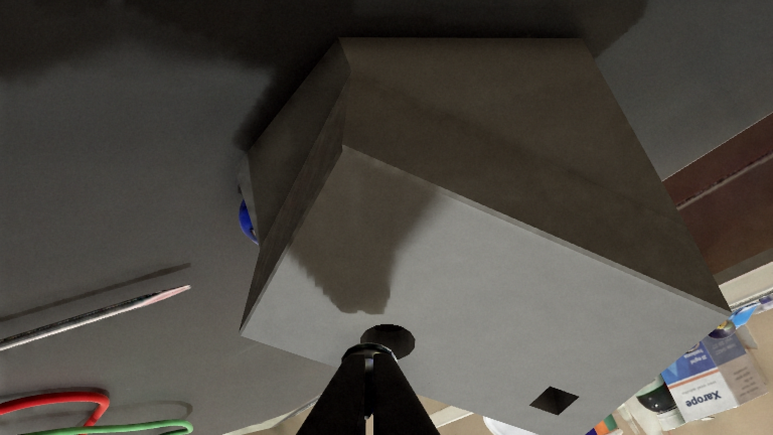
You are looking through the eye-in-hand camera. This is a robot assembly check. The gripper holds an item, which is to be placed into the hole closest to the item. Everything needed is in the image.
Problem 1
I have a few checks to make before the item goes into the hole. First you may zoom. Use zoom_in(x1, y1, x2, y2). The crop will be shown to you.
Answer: zoom_in(260, 205, 490, 435)
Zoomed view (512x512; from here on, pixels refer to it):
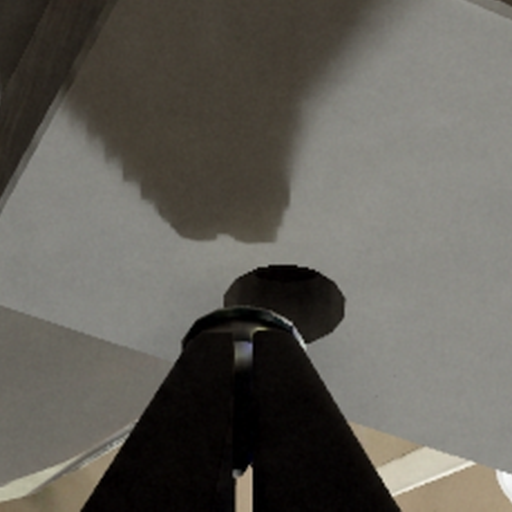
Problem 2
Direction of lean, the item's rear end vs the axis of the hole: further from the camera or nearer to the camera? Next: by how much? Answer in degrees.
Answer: 0°
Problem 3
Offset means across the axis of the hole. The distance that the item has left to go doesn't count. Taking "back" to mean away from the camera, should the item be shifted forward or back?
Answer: back
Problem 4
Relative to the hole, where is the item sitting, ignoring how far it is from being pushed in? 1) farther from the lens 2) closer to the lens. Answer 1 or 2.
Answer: 2
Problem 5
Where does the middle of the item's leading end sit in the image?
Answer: [244, 337]
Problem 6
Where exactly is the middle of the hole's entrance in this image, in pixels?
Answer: [284, 306]
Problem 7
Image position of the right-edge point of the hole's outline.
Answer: [346, 308]
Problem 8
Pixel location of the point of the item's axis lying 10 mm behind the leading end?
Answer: [238, 441]
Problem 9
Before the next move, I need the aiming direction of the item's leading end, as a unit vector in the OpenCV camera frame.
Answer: [0.02, -0.62, 0.78]
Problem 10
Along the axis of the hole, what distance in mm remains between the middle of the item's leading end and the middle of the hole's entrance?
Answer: 10 mm
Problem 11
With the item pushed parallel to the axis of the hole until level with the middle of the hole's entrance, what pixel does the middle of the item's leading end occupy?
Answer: [248, 248]
